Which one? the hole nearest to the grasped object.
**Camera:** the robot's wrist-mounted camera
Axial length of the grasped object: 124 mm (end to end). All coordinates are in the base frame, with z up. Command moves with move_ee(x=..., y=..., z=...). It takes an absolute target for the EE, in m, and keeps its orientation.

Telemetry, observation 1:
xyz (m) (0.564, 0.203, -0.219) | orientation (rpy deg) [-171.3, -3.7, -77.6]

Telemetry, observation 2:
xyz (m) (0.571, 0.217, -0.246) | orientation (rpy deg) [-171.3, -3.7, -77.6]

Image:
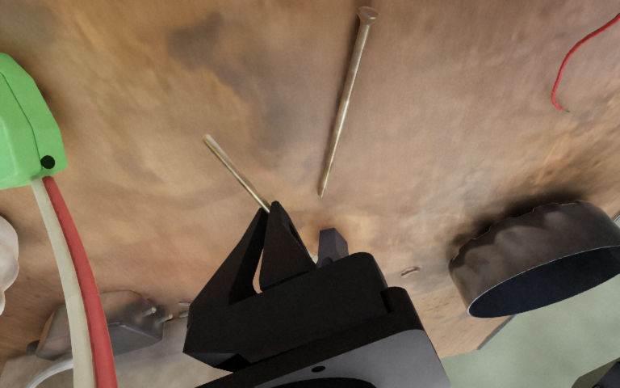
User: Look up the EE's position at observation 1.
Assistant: (0.564, 0.203, -0.219)

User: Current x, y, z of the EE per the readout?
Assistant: (0.571, 0.217, -0.246)

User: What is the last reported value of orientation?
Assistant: [-171.3, -3.7, -77.6]
